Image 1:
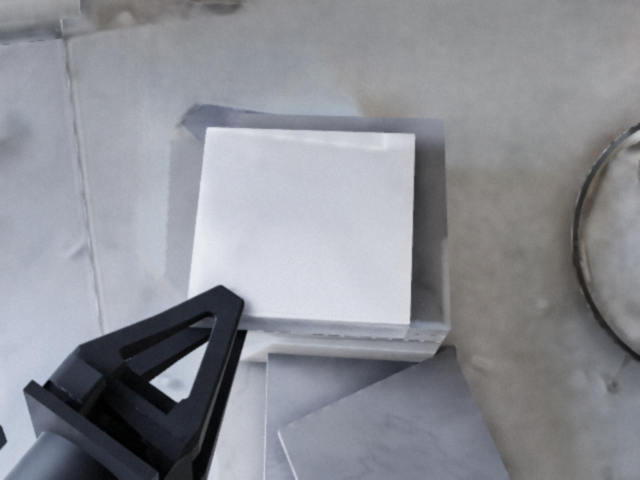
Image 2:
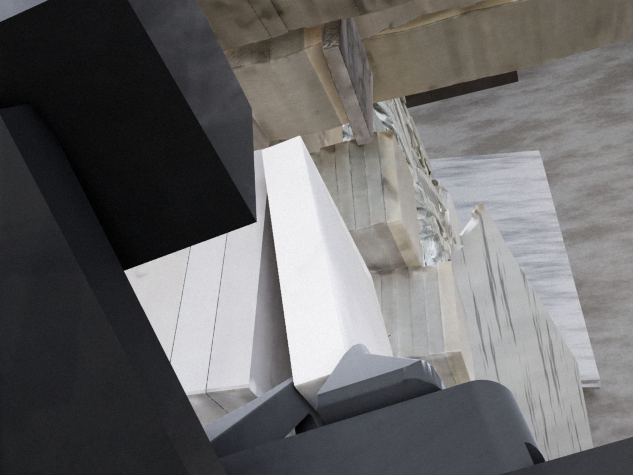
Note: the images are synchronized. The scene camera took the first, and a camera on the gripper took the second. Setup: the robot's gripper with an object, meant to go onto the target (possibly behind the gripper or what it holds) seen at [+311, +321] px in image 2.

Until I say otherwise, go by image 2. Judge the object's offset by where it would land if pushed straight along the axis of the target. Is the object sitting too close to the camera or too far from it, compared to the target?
Too close
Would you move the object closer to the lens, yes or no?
No
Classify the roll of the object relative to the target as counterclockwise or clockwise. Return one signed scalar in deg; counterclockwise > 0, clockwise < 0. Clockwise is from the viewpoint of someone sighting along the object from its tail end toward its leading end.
-1
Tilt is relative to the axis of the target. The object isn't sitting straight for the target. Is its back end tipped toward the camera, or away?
Away
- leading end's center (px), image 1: (302, 235)
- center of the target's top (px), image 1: (343, 219)
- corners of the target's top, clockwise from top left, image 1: (238, 111), (450, 118), (450, 330), (231, 324)
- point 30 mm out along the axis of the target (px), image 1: (347, 202)
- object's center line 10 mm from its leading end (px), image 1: (303, 225)
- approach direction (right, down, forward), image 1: [-0.05, 0.25, 0.97]
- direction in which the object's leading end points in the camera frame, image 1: [-0.06, 0.44, 0.90]
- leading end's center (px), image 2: (325, 320)
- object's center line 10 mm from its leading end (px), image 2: (351, 312)
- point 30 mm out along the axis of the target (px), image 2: (382, 310)
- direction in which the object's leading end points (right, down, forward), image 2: [-0.93, 0.33, 0.16]
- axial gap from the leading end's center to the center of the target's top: 13 mm
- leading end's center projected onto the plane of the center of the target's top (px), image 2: (293, 325)
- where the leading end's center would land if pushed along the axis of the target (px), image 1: (301, 242)
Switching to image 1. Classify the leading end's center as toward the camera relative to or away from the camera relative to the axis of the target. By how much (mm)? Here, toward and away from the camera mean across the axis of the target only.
toward, 15 mm
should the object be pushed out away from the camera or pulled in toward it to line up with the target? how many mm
pushed out away from the camera, 15 mm
